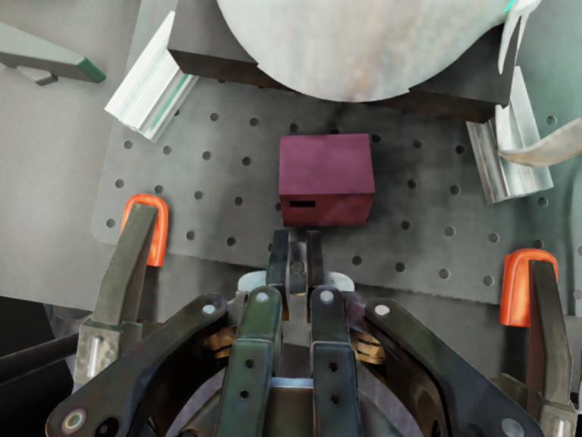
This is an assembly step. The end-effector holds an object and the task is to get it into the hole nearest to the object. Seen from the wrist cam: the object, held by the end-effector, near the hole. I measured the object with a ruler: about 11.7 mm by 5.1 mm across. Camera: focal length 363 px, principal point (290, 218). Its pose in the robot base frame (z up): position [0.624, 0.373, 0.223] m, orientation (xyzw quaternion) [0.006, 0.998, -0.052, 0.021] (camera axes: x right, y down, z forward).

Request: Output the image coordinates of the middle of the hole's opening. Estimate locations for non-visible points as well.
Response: (302, 204)
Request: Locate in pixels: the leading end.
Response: (297, 242)
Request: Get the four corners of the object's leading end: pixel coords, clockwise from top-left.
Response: (286, 240), (307, 240), (307, 243), (287, 243)
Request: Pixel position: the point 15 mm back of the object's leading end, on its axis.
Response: (297, 272)
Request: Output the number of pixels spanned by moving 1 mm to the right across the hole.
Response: 2.0
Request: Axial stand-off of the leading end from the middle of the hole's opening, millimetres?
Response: 20 mm
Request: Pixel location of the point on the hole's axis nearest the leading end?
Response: (302, 239)
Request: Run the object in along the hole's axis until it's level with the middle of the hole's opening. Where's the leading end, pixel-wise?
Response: (297, 207)
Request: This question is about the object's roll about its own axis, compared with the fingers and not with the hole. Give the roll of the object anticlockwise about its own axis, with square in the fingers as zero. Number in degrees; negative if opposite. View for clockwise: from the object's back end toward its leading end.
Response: 0
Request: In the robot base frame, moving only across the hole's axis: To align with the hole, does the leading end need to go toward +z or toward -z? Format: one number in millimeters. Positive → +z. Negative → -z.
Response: 3
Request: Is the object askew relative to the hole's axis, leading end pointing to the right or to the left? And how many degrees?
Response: 0 degrees
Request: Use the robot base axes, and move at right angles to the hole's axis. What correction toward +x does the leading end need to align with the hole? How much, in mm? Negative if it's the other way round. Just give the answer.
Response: -3
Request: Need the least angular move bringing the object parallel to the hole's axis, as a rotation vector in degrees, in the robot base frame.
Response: [8, 0, 0]
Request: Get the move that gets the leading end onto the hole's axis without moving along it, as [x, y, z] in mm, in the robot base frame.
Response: [-2.7, -1.1, 2.8]
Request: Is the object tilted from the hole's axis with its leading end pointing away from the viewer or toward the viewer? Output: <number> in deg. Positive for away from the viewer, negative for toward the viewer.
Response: -8
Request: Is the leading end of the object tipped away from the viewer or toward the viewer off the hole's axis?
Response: Toward
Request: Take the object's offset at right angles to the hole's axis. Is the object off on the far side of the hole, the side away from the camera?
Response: Yes
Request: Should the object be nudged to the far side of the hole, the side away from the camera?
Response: No
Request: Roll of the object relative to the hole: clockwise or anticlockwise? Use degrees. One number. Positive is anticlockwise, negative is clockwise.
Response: 0
